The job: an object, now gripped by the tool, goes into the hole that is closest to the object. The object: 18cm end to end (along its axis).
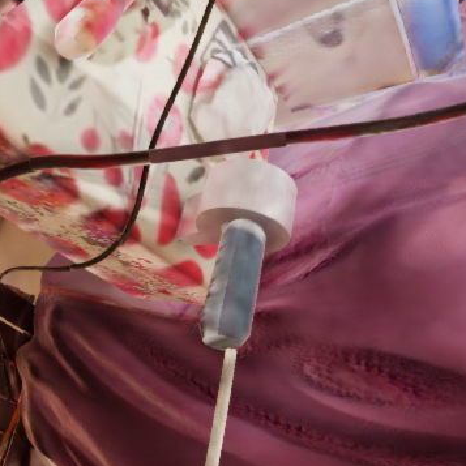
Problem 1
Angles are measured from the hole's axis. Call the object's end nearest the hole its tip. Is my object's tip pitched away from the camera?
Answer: Yes.
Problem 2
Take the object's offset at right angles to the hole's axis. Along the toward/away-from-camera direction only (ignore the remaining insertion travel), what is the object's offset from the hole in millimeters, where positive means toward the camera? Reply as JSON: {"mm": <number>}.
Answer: {"mm": 10.7}
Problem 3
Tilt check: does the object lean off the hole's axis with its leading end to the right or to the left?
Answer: Left
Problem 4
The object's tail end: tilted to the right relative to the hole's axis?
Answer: Yes
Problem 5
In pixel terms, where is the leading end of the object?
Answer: [245, 229]
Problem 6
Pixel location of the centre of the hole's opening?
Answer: [241, 232]
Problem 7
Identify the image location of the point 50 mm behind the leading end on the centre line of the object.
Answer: [229, 316]
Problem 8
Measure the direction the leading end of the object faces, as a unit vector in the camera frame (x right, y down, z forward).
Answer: [0.19, -0.68, 0.71]
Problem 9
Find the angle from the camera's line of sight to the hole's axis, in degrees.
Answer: 63.5°
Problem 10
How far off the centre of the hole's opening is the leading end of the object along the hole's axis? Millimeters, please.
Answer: 2.9 mm
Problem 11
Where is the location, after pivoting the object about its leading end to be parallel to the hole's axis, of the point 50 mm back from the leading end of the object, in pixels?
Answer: [223, 323]
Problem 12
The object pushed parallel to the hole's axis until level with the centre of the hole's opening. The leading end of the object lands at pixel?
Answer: [246, 224]
